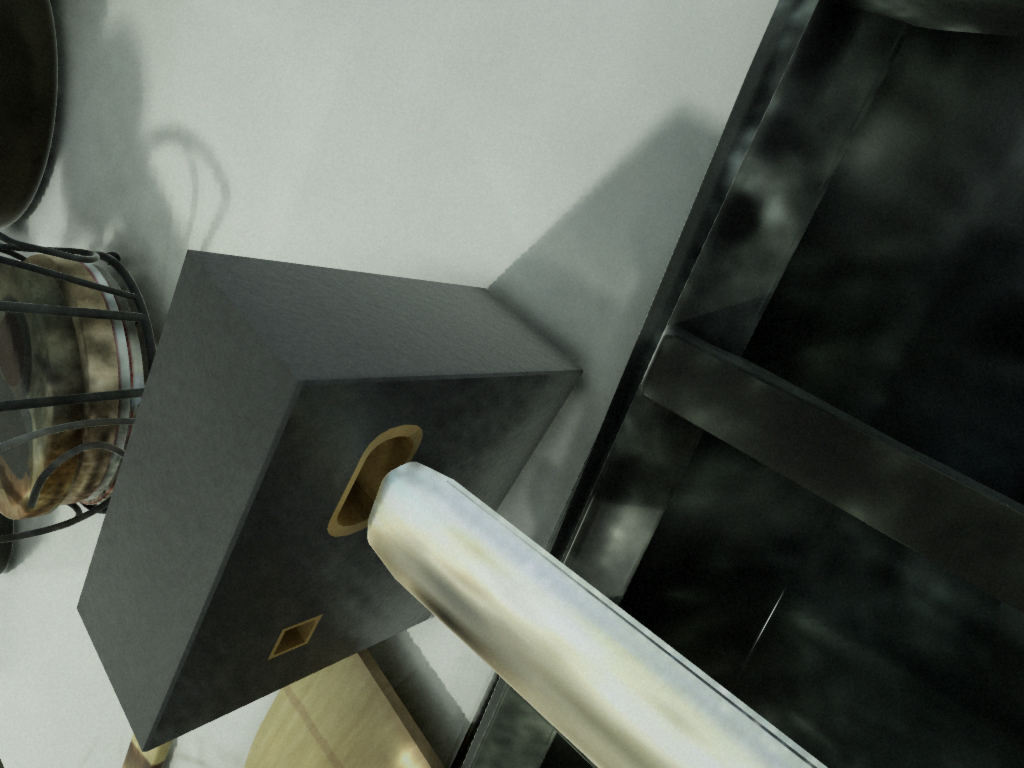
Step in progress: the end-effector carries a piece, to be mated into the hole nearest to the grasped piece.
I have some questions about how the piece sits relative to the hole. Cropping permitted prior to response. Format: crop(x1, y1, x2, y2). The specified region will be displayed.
crop(290, 288, 770, 768)
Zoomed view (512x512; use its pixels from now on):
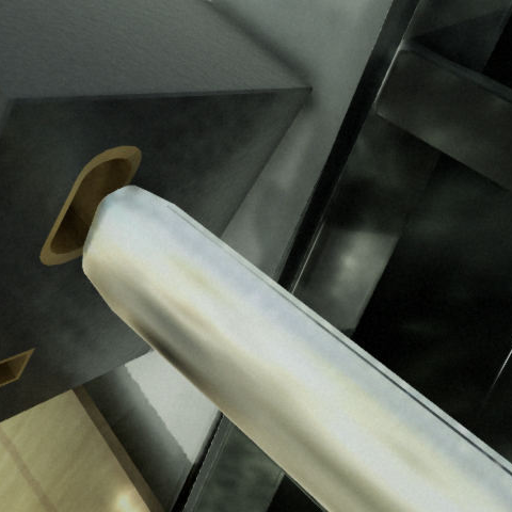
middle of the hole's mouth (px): [91, 207]
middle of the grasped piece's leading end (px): [102, 223]
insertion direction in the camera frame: [-0.66, -0.60, 0.46]
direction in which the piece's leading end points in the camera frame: [-0.75, -0.47, 0.46]
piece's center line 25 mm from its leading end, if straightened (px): [201, 341]
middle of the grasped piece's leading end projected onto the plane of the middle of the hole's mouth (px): [90, 208]
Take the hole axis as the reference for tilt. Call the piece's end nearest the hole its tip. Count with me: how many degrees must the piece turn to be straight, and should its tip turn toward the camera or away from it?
3 degrees, toward the camera.
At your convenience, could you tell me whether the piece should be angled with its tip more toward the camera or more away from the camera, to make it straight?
Toward
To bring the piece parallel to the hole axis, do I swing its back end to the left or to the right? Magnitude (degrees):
9 degrees left
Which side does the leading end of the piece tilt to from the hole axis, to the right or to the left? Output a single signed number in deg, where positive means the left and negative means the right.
9
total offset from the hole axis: 0 mm
